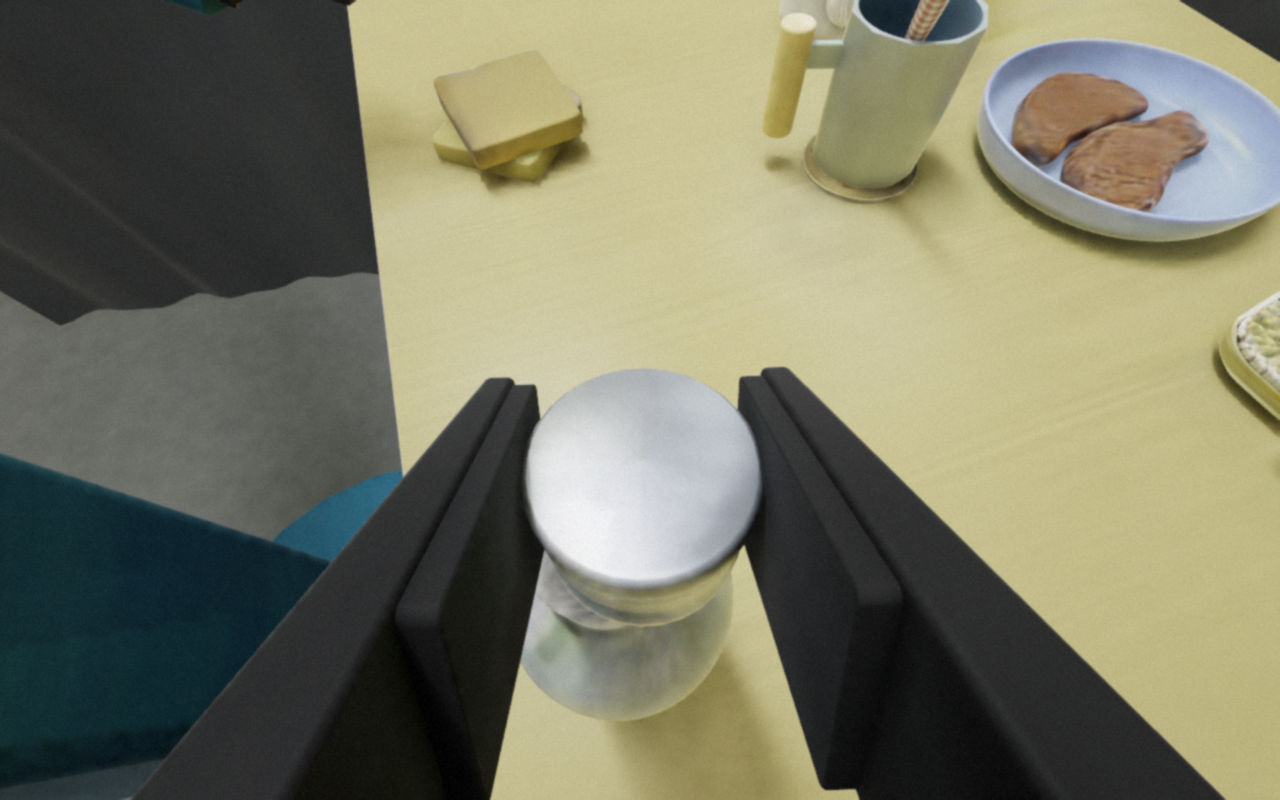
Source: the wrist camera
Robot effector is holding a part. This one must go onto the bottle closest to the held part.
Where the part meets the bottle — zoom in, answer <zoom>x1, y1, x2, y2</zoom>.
<zoom>380, 230, 880, 730</zoom>
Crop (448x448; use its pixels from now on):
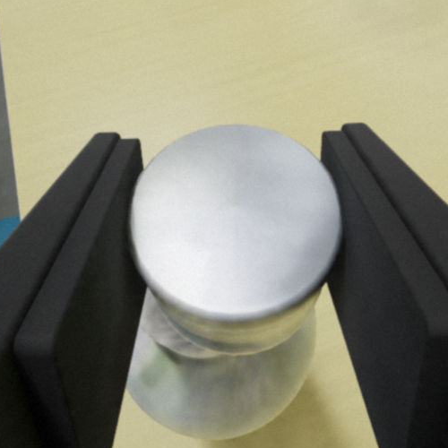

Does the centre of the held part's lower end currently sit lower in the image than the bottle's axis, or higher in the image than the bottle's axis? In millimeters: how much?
Lower, 1 mm

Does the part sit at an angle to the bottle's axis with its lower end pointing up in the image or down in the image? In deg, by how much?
Down, 6°

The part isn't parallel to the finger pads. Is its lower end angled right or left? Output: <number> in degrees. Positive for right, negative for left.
0

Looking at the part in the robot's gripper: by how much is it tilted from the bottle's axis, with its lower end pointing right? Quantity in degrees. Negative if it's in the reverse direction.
-1

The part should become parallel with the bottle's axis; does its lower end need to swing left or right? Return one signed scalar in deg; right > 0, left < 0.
1

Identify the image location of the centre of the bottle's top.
(192, 278)

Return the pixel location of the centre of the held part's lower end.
(236, 265)

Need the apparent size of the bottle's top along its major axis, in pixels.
137 px

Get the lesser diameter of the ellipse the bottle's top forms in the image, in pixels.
130 px

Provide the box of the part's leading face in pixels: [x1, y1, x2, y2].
[151, 191, 321, 356]

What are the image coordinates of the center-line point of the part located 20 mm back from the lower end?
(234, 214)

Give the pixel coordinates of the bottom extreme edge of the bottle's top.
(189, 351)

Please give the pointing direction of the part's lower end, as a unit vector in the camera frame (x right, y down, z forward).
[0.02, 0.55, 0.83]

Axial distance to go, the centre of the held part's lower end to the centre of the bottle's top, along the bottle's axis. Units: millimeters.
Can't tell exactly from nearly end-on: roughly 7 to 18 mm. A side view would help.

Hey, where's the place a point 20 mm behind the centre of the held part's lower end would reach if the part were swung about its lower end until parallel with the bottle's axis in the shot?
(231, 228)

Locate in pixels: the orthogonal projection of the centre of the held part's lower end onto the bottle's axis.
(181, 258)

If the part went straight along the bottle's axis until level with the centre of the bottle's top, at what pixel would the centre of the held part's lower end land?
(238, 284)

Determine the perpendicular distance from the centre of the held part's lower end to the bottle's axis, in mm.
10 mm
